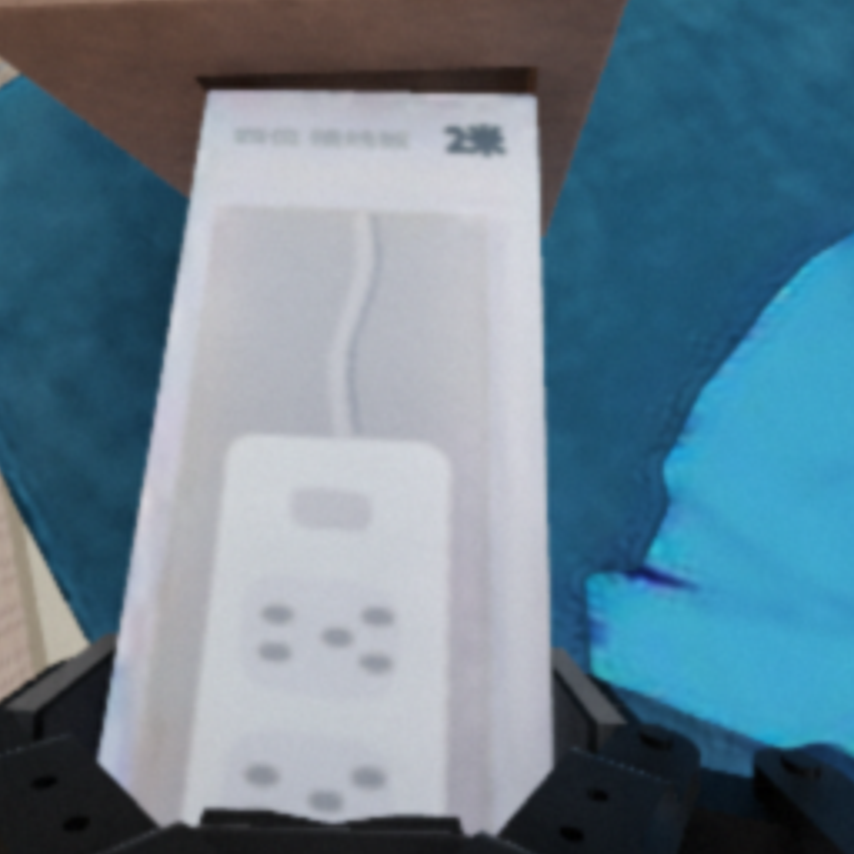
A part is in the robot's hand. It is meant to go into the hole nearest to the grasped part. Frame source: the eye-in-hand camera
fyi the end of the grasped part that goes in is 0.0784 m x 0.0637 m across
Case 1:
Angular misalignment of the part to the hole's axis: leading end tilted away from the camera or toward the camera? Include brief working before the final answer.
If it were straight, the part would be seen about 69° from end-on
It's seen about 58° from end-on
Its tail end leans 69 - 58 = 11° toward the camera, so its leading end points away from the camera
=> Away
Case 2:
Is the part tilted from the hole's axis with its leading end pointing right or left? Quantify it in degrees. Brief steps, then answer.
Leading end at (376, 162)
50 mm back along its center line: (365, 331)
If it were straight, that would be at (366, 339)
The difference has a component of 2.1 px left
At about 3.79 px/mm, that's 2.1 / 3.79 = 0.6 mm
Its tail end leans asin(0.6 / 50) = 1° that way, so its leading end points right
=> Right, 1°
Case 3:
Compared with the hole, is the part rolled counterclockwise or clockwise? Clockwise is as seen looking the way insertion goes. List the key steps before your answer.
Across its leading end, its midline runs from (240, 159) to (517, 165)
Matched to the hole, that would run from (243, 165) to (518, 158)
So it's rolled about 5° clockwise
=> Clockwise
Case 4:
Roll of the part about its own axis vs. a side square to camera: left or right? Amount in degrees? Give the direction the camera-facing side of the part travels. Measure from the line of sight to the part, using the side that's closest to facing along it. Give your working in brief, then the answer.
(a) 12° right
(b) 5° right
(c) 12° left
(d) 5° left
Across its leading end, its midline runs from (240, 159) to (517, 165)
Square to the camera, that would run from (237, 152) to (514, 172)
So it's rolled about 5° left
=> d
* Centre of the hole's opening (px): (380, 132)
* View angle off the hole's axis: 66°
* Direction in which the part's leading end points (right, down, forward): [0.06, -0.95, 0.32]
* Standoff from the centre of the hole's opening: 9.5 mm
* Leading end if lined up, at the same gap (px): (378, 163)
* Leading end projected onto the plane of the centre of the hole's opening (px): (378, 130)
